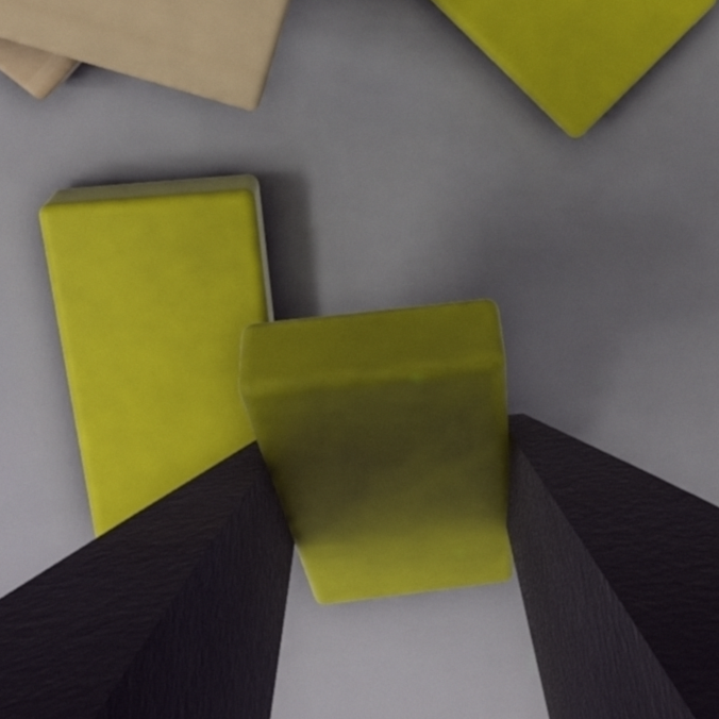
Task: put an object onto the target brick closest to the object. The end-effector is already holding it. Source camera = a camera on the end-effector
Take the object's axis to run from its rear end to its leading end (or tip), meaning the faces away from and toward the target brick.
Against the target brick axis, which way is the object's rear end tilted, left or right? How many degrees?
right, 4°

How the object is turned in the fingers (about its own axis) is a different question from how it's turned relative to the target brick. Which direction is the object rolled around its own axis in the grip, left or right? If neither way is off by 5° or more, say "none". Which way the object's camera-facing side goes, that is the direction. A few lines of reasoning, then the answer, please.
Across its leading end, its midline runs from x=283, y=449 to x=502, y=424
Square in the fingers, that would run from x=282, y=447 to x=502, y=426
So it's rolled about 2° left
Answer: none

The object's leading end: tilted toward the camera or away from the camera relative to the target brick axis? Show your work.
Leading end at x=393, y=436
10 mm back along its center line: x=398, y=534
If it were straight, that would be at x=399, y=495
The difference has a component of 47.5 px away from the camera
At about 9.83 px/mm, that's 47.5 / 9.83 = 4.8 mm
Its rear end leans asin(4.8 / 10) = 29° that way, so its leading end points toward the camera
Answer: toward

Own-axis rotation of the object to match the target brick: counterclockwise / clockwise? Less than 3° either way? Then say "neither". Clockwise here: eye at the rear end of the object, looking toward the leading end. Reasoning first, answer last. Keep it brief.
Across its leading end, its midline runs from x=283, y=449 to x=502, y=424
Matched to the target brick, that would run from x=282, y=445 to x=502, y=428
So it's rolled about 4° counterclockwise
Answer: clockwise

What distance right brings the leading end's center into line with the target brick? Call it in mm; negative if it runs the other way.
-22.8

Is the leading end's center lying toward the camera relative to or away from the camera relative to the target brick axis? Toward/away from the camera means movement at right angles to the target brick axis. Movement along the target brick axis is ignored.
toward

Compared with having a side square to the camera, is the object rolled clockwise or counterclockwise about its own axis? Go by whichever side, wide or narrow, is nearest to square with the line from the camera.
counterclockwise
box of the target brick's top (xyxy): [33, 195, 288, 565]
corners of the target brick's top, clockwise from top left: x=33, y=208, x=257, y=195, x=288, y=545, x=88, y=565
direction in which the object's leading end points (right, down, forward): [-0.12, -0.72, 0.69]
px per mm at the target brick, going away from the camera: 8.5
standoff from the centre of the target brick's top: 13.7 mm
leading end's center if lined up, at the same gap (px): x=146, y=456
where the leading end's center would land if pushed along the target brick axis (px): x=388, y=372
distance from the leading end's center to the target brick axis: 23.2 mm
